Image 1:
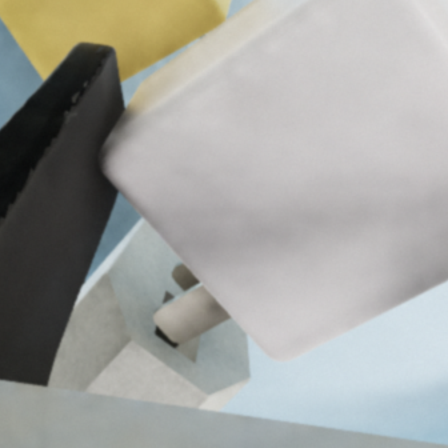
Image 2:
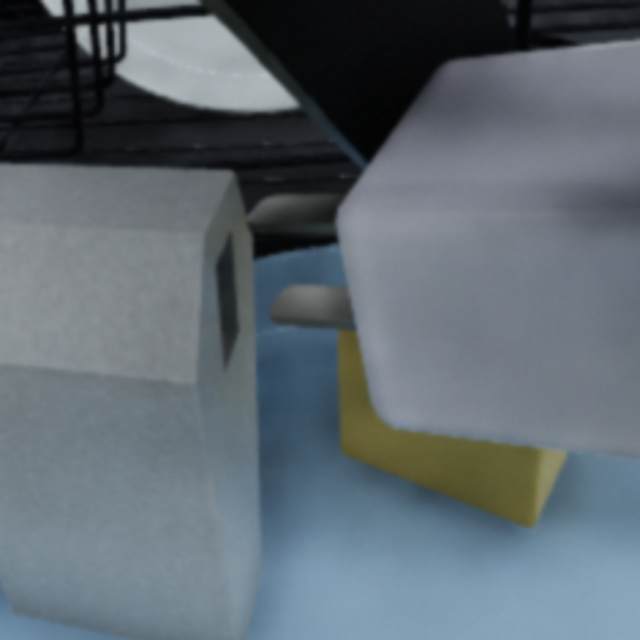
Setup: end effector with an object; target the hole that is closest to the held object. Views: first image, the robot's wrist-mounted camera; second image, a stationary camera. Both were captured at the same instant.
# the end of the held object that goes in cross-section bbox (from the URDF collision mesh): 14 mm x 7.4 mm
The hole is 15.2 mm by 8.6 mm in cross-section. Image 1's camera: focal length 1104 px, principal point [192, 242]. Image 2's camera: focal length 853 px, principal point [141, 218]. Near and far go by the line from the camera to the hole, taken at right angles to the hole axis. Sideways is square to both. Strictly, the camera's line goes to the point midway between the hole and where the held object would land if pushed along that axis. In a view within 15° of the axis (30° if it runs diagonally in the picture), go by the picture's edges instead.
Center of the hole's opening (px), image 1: [180, 325]
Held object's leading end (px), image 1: [172, 307]
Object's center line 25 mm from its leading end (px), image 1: [290, 238]
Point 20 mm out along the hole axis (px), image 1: [254, 246]
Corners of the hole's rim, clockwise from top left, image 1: [166, 290], [203, 318], [195, 363], [154, 333]
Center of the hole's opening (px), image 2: [228, 301]
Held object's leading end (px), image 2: [265, 260]
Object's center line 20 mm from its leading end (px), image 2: [432, 264]
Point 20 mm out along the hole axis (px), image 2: [399, 314]
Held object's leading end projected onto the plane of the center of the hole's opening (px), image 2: [233, 258]
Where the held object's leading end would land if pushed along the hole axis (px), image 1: [158, 322]
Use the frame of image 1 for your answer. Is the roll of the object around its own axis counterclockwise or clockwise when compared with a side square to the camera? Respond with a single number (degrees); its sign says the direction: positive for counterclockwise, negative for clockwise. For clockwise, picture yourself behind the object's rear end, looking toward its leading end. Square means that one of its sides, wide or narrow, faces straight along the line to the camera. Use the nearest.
23
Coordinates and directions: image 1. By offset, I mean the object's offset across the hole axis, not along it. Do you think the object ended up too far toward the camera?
Yes
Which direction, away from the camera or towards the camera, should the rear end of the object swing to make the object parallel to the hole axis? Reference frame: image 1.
Away
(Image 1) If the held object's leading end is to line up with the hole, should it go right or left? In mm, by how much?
3 mm right
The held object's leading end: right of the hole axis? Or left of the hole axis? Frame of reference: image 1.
Left
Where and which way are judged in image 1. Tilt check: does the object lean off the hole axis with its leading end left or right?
Left
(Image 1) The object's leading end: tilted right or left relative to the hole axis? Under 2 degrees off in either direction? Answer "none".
Left
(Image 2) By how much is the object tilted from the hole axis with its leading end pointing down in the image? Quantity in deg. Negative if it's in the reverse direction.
2
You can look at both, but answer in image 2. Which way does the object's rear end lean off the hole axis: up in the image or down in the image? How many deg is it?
2 degrees up
